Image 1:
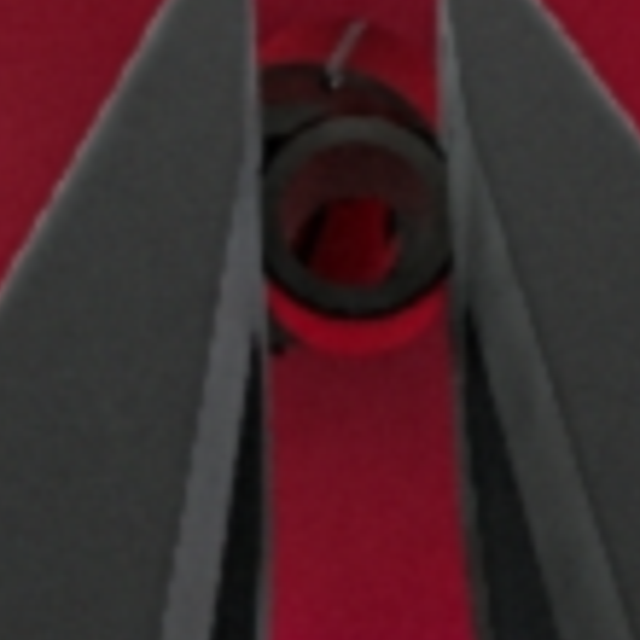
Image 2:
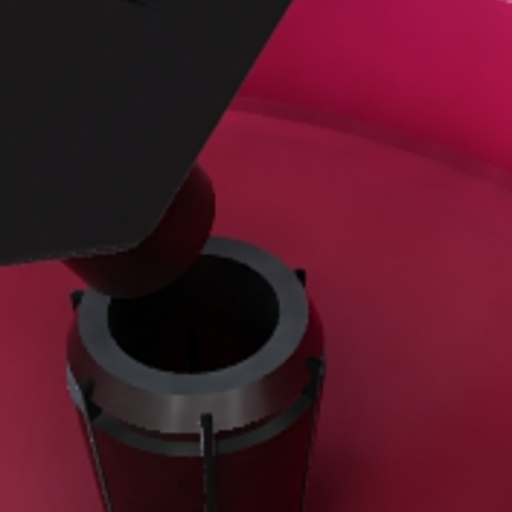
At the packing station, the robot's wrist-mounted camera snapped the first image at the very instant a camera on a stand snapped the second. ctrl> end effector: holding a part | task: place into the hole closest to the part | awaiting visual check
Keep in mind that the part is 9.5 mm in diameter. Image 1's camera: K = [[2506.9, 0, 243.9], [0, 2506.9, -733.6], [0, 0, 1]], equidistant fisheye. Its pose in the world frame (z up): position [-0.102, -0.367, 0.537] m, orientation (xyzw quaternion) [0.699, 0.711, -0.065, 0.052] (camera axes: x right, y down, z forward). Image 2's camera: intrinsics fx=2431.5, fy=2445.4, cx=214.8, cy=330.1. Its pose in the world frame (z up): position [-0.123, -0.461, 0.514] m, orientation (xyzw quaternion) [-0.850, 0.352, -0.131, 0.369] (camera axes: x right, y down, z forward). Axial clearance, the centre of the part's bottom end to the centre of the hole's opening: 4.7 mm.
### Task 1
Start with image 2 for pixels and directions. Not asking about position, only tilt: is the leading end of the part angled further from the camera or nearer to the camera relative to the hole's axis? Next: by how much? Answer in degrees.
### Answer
Further, 16°
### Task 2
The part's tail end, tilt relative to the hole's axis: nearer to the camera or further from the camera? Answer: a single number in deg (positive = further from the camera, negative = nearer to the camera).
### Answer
-16
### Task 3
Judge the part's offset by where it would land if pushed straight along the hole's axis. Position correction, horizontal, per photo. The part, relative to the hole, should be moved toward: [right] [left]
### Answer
Right
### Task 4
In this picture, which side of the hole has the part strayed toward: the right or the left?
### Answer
It has strayed toward the left.
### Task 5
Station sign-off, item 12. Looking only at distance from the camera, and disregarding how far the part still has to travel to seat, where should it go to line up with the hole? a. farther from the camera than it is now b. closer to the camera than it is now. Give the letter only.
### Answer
b
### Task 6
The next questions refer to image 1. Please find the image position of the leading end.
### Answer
[355, 260]
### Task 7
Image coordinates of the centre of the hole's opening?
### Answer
[298, 226]
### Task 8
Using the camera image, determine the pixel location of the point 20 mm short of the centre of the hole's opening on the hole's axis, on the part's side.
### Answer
[232, 383]
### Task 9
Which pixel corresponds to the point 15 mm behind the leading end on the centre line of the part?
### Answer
[356, 213]
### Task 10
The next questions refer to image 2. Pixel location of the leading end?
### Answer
[145, 227]
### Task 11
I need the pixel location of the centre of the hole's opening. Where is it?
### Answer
[193, 312]
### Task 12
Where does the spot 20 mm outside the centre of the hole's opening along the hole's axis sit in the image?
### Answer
[176, 38]
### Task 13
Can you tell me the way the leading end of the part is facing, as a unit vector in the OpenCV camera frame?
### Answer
[0.45, 0.42, 0.79]
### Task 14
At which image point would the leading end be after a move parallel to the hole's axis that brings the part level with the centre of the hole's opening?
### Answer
[150, 286]
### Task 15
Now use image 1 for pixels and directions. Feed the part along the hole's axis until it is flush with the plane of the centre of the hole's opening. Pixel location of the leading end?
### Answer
[367, 227]
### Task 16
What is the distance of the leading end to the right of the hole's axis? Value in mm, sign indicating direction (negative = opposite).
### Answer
3
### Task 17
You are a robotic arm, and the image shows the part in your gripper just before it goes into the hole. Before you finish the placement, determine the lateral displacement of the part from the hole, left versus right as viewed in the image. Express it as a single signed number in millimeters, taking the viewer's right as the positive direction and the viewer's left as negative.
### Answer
+3 mm
